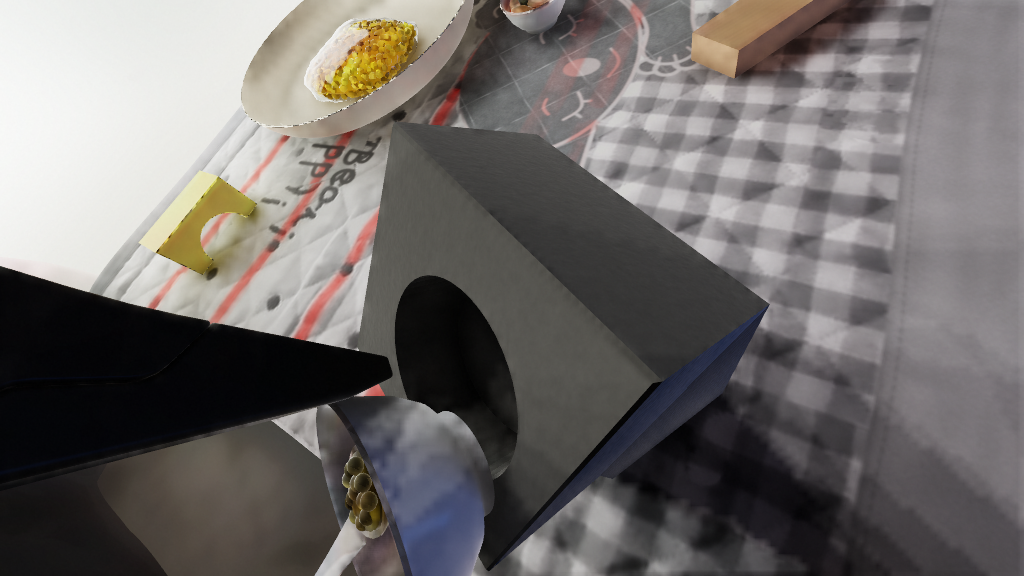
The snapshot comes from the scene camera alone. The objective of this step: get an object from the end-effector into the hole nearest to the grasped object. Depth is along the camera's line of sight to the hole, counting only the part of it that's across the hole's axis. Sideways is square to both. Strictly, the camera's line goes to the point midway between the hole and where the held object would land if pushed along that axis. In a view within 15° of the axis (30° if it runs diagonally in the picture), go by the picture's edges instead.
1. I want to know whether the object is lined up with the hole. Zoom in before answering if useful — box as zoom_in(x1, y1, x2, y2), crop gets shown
zoom_in(160, 66, 670, 576)
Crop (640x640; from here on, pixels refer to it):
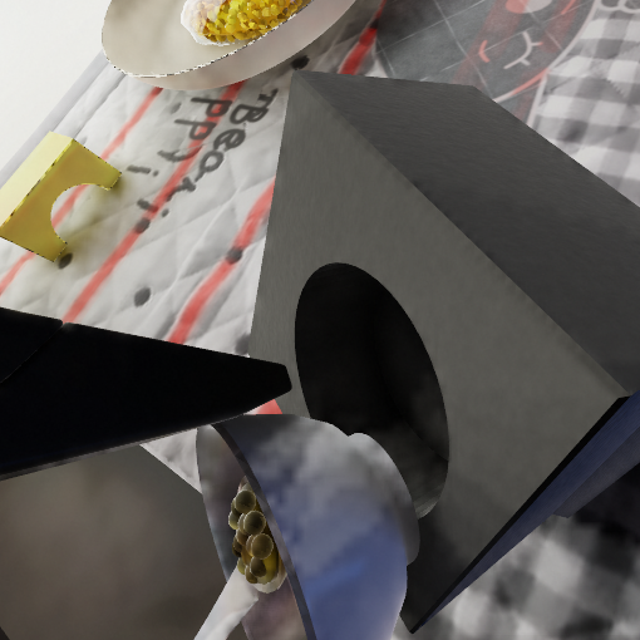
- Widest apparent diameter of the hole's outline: 270 px
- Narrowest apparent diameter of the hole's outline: 132 px
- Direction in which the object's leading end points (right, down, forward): [0.76, -0.21, 0.61]
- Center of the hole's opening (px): [358, 391]

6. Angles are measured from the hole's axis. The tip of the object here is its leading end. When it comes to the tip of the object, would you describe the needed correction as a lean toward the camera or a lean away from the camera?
Away

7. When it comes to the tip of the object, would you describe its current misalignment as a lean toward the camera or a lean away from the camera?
Toward
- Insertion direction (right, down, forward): [0.73, -0.19, 0.66]
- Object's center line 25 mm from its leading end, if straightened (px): [212, 595]
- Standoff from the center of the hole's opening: 0.0017 m
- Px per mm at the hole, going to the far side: 3.2
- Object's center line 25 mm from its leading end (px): [209, 593]

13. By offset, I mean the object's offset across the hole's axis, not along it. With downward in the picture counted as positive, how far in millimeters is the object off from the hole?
+15.8 mm

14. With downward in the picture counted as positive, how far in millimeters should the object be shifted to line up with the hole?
-15.8 mm
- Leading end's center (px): [378, 497]
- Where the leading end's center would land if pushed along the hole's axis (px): [387, 491]
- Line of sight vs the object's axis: 67 degrees
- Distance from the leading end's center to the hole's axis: 0.0163 m
